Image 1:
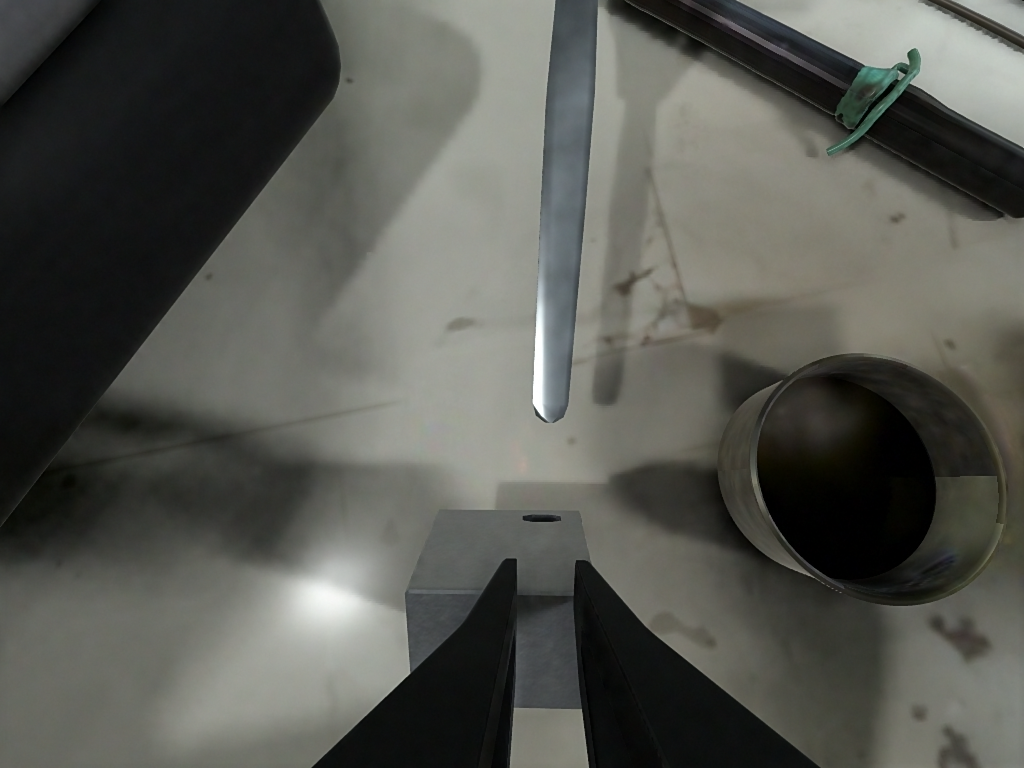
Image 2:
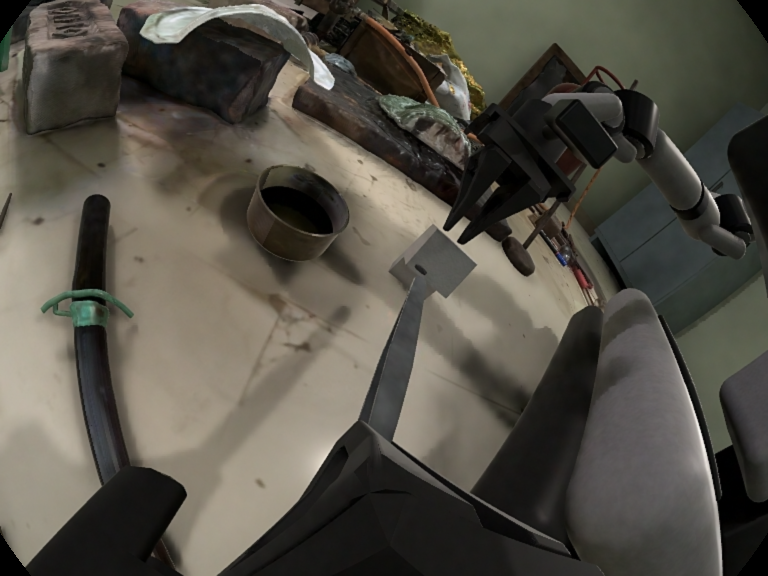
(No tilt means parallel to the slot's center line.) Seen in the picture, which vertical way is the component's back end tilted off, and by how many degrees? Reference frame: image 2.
Down, 7°

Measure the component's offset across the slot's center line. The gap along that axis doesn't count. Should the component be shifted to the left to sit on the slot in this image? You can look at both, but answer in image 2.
No

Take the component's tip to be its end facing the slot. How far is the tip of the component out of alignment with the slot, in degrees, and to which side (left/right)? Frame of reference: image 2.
11 degrees, right

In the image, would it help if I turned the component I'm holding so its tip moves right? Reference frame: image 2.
No
